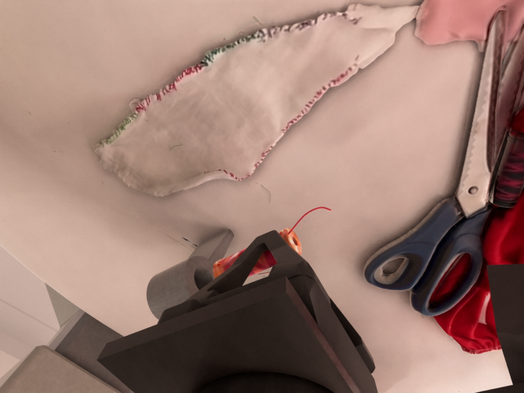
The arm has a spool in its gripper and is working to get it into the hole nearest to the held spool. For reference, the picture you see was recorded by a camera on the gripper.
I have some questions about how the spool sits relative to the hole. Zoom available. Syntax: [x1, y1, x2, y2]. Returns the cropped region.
[160, 220, 310, 370]
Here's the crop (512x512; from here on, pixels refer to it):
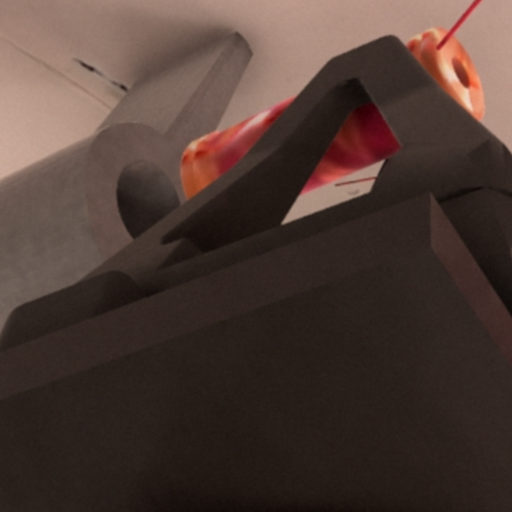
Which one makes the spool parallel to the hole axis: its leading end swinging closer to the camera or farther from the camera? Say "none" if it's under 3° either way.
none
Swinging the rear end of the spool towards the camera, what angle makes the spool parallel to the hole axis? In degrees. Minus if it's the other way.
0
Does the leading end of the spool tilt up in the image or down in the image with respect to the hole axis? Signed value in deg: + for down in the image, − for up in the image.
1
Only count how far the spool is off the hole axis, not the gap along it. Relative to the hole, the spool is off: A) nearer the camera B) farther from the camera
A
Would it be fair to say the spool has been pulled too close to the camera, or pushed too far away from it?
pulled
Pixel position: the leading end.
(208, 186)
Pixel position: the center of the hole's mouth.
(151, 206)
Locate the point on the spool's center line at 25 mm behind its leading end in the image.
(307, 141)
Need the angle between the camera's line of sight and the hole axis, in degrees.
52
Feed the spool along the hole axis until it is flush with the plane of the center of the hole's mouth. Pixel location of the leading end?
(141, 215)
